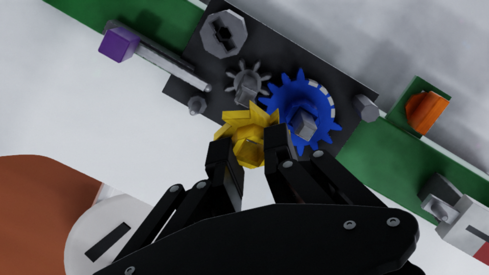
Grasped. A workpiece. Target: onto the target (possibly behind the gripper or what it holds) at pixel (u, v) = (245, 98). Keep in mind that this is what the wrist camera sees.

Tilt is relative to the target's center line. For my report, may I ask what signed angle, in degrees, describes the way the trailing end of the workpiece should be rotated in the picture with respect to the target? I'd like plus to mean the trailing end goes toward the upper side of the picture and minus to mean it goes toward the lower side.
+19°
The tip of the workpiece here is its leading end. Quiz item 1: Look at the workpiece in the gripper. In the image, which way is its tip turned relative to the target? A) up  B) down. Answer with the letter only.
A
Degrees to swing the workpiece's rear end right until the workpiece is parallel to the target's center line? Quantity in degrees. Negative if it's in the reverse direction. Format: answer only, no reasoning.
-2
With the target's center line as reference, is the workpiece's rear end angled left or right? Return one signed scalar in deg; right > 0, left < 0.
2
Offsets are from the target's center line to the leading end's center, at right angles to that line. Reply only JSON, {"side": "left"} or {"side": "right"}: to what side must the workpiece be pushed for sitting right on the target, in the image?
{"side": "left"}
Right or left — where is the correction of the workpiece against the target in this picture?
Left
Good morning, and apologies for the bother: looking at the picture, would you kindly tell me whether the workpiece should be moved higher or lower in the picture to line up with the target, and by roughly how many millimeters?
Higher, by 9.4 mm
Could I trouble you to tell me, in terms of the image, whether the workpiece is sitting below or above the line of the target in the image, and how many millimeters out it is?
Below, 9.4 mm
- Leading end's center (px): [251, 131]
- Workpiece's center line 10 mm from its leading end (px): [252, 146]
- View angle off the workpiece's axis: 37°
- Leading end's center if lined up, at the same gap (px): [244, 109]
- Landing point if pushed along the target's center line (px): [252, 118]
